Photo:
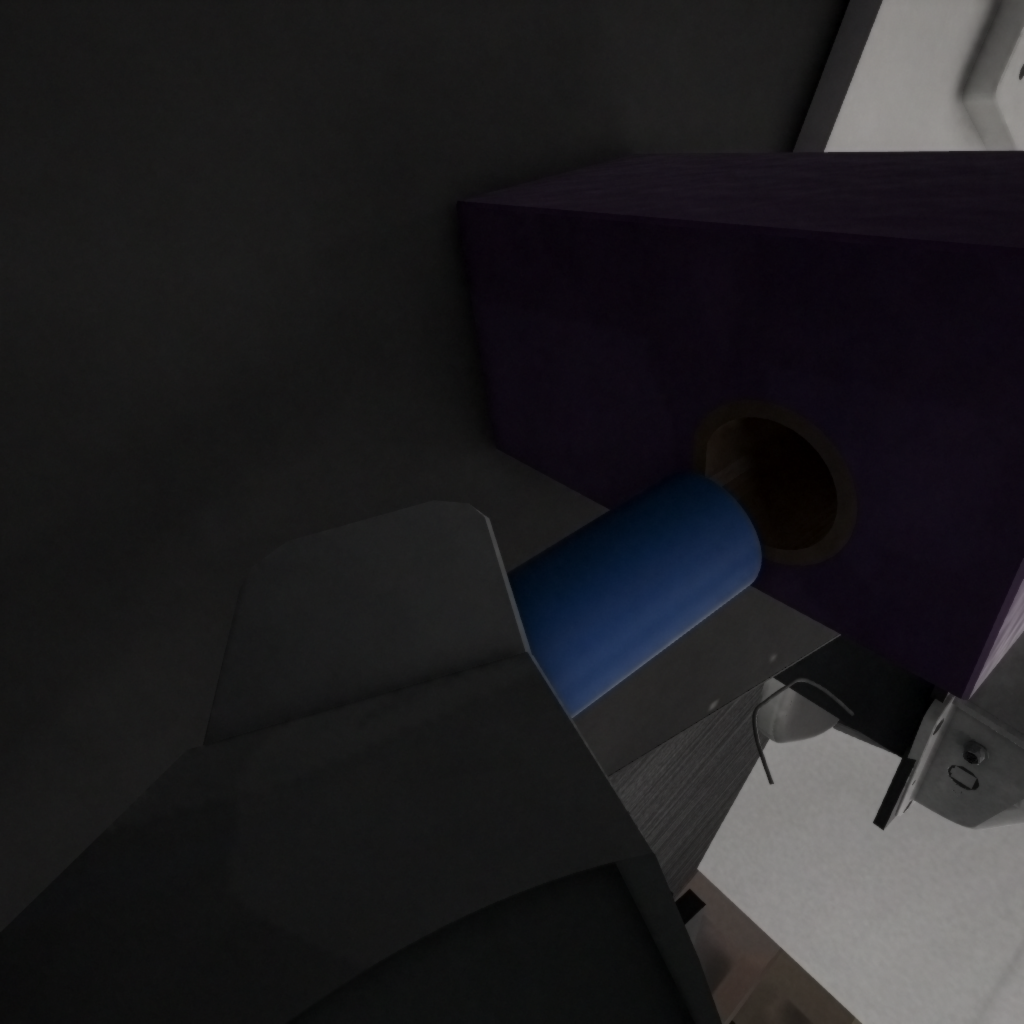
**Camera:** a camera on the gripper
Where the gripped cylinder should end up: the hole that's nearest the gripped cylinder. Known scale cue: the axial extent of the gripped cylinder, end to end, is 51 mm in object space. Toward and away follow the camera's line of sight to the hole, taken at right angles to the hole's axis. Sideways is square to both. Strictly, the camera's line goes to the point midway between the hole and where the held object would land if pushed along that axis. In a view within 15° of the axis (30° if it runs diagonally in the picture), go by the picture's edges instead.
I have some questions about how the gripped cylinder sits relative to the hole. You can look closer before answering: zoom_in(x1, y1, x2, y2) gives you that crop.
zoom_in(470, 320, 930, 780)
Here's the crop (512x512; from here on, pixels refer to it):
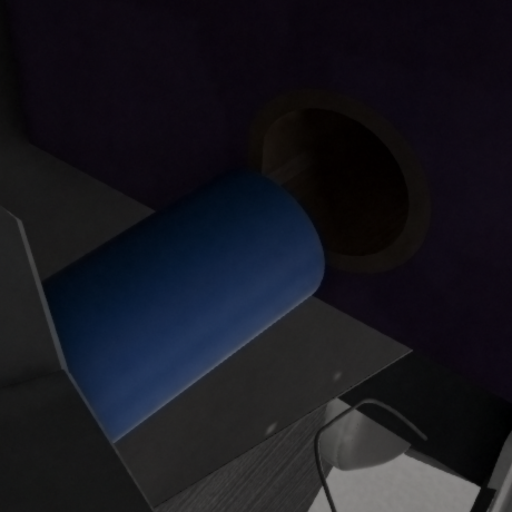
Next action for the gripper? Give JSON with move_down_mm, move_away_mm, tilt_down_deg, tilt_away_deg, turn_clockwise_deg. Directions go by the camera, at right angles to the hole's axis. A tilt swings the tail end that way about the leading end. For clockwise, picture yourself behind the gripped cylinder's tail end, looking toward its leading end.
{"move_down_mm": -0.3, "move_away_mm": -2.6, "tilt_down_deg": 1, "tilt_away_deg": -5, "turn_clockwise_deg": 0}
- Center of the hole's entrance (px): (328, 183)
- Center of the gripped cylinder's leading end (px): (266, 230)
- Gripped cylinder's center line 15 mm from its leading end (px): (155, 305)
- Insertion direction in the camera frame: [0.78, -0.44, 0.44]
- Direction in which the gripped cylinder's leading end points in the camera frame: [0.81, -0.46, 0.36]
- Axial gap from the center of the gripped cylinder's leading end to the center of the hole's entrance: 8.1 mm
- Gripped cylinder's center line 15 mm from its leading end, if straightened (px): (162, 303)
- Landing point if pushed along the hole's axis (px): (314, 196)
